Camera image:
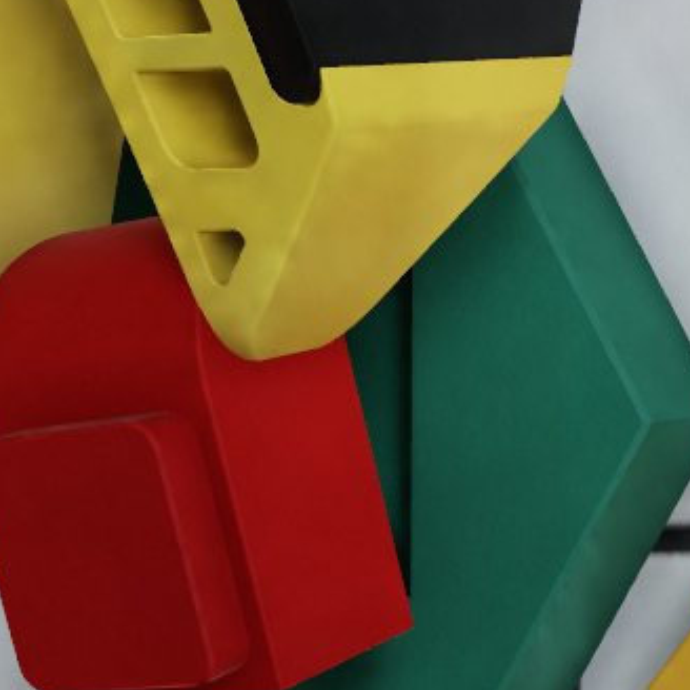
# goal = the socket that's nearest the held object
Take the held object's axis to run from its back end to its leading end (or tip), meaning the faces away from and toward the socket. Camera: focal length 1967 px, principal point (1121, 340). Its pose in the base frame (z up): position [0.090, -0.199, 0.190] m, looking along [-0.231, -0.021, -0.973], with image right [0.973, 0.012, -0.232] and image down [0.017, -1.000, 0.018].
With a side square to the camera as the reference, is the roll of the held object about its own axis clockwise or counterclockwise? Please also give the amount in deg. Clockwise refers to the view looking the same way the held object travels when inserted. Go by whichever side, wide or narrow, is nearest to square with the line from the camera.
Clockwise, 8°
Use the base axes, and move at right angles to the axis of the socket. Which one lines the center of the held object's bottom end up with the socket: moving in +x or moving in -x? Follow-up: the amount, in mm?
-x, 13.5 mm
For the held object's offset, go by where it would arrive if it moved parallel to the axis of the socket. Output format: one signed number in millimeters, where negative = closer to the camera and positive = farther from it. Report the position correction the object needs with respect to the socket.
13.5
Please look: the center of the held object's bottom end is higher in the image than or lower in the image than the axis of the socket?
Lower
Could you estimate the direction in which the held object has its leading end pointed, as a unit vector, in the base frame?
[0.13, 0.19, -0.97]
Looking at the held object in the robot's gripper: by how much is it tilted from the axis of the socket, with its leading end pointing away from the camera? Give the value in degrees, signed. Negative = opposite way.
-9
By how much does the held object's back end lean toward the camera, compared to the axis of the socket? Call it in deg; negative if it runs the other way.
-9
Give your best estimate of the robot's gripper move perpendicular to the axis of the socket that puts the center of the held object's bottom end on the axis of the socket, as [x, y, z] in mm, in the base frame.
[-13.5, -0.3, 0.0]
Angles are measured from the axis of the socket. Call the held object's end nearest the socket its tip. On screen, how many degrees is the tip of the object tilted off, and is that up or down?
10°, up
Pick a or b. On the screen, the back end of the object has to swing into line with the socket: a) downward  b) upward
b
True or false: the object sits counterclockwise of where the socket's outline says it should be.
True.
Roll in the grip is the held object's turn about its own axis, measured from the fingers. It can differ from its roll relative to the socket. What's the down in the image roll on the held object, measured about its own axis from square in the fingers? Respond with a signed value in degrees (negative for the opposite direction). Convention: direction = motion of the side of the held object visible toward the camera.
-6
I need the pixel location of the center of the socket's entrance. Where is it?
(292, 412)
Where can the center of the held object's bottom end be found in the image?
(251, 425)
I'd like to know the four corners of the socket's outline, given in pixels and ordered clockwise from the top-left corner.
(177, 212), (412, 213), (410, 617), (176, 604)
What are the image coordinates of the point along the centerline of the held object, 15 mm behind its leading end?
(139, 461)
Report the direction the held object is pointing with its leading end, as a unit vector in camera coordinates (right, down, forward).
[0.36, -0.20, 0.91]
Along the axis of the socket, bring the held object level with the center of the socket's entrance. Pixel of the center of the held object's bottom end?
(390, 412)
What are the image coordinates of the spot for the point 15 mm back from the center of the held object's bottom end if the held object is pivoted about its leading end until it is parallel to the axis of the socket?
(153, 434)
